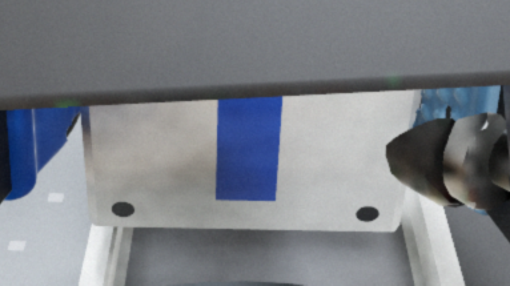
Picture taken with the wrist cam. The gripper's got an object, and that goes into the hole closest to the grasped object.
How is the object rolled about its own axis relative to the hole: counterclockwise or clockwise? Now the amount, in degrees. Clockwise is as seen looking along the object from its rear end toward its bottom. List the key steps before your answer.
Across its bottom, its midline runs from [102, 122] to [383, 128]
Matched to the hole, that would run from [102, 121] to [383, 130]
So it's rolled about 1° counterclockwise
Final answer: Counterclockwise, 1 degree
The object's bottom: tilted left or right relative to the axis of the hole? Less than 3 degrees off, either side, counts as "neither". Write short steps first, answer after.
Bottom at [242, 125]
10 mm back along its center line: [244, 82]
If it were straight, that would be at [244, 73]
The difference has a component of 0.5 px right
At about 6.02 px/mm, that's 0.5 / 6.02 = 0.1 mm
Its rear end leans asin(0.1 / 10) = 1° that way, so its bottom points left
Final answer: neither
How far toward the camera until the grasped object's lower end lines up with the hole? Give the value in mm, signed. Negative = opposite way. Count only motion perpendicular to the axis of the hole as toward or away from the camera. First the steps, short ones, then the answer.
Bottom at [242, 125], hole at [270, 214]
Gap along the axis ≈ 10.3 mm
Pushed straight in, it lands at [241, 177]
Its miss has a component of 36.2 px away from the camera
Scale that way ≈ 3.23 px/mm
Offset = 36.2 / 3.23 = 11.2 mm
Final answer: 11.2
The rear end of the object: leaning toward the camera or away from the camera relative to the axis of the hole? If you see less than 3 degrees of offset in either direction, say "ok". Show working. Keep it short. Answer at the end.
If it were straight, the object would be seen about 61° from end-on
It's seen about 45° from end-on
Its rear end leans 61 - 45 = 16° toward the camera, so its bottom points away from the camera
Final answer: Toward
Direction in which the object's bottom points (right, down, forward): [-0.01, 0.78, 0.62]
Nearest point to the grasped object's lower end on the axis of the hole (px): [272, 161]
